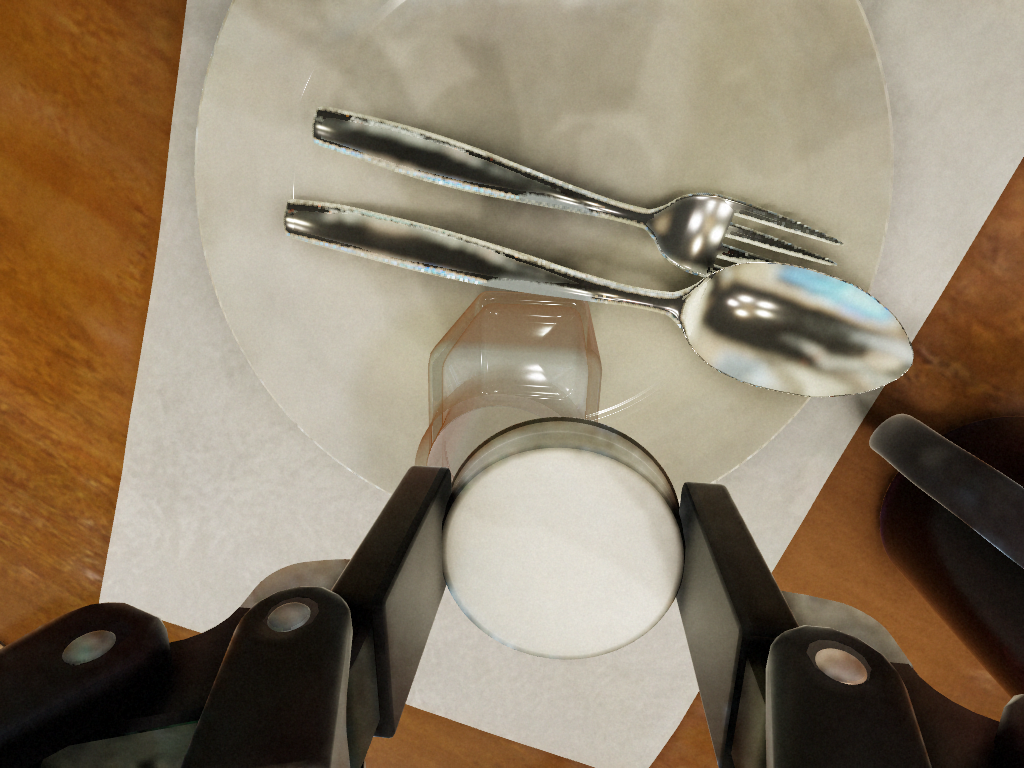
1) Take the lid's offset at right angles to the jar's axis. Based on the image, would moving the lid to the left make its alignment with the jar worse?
No
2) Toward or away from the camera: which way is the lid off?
Away from the camera
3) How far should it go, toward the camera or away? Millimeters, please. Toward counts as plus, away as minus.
+1.3 mm
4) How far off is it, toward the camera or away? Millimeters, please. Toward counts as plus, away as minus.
-1.3 mm
